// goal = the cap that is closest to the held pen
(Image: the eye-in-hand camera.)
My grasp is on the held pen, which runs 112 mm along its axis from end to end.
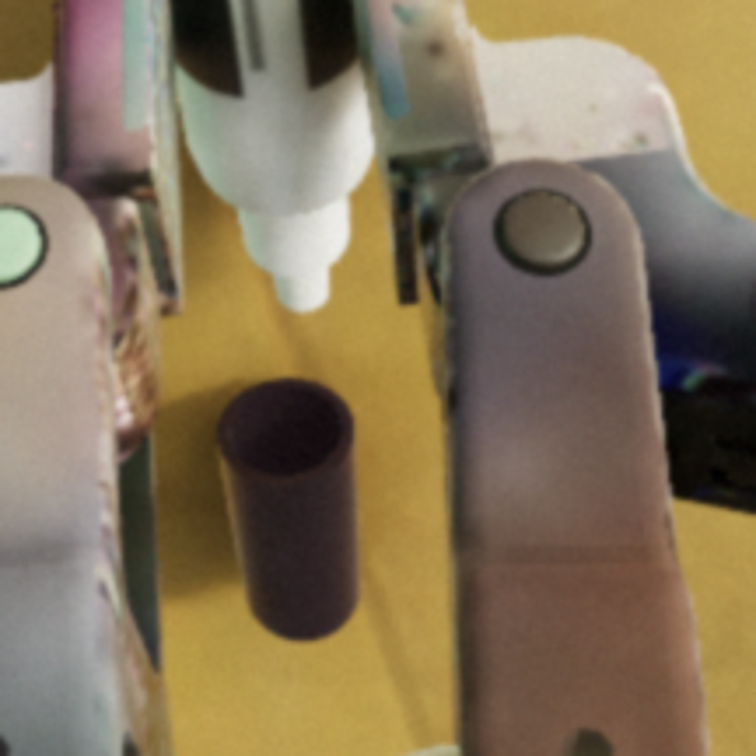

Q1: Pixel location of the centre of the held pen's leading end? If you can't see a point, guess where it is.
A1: [303, 291]

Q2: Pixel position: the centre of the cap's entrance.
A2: [285, 430]

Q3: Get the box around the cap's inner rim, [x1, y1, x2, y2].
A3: [229, 388, 341, 474]

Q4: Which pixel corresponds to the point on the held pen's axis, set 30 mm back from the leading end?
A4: [275, 72]

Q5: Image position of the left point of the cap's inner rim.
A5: [228, 435]

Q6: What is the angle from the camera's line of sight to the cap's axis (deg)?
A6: 42°

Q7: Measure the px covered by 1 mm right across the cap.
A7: 9.6

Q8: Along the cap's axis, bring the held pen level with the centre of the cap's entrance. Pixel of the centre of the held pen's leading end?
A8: [318, 443]

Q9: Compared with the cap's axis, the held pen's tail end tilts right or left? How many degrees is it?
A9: Left, 1°

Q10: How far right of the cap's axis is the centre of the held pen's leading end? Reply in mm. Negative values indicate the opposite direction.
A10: +3.2

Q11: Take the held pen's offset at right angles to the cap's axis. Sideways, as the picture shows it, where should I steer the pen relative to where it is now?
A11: Further left

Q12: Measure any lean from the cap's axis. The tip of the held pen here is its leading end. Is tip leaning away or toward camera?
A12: away

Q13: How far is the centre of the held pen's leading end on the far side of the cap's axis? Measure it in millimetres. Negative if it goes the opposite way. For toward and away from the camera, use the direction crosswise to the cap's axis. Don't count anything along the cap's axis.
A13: -2.2

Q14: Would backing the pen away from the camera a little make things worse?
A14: No
